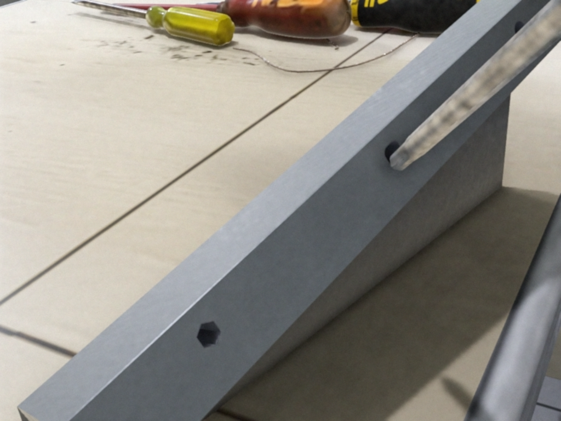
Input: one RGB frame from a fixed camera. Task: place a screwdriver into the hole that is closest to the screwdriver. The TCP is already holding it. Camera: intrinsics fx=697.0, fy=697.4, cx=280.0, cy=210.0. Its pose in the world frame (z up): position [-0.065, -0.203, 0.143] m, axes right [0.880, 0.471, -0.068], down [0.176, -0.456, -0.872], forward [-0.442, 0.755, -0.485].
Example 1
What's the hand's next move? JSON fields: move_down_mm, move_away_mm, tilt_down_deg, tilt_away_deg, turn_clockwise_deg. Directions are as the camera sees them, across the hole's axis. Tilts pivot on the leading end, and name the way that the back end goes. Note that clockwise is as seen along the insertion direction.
{"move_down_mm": -3.3, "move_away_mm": 3.9, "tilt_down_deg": 15, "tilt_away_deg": 19, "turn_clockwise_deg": 0}
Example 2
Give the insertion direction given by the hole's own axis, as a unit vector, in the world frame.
[-0.85, 0.32, -0.42]
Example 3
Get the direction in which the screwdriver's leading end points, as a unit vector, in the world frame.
[-0.55, 0.49, -0.68]
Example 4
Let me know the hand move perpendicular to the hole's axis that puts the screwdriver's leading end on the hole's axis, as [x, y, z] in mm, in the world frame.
[0.6, 4.5, 2.2]
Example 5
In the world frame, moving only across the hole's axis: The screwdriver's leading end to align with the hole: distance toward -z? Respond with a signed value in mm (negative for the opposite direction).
-2.2
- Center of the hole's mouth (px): (394, 153)
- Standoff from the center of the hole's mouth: 2.7 mm
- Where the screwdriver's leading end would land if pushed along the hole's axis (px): (386, 167)
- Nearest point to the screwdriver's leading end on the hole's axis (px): (401, 152)
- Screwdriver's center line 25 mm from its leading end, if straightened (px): (468, 153)
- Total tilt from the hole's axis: 24.6°
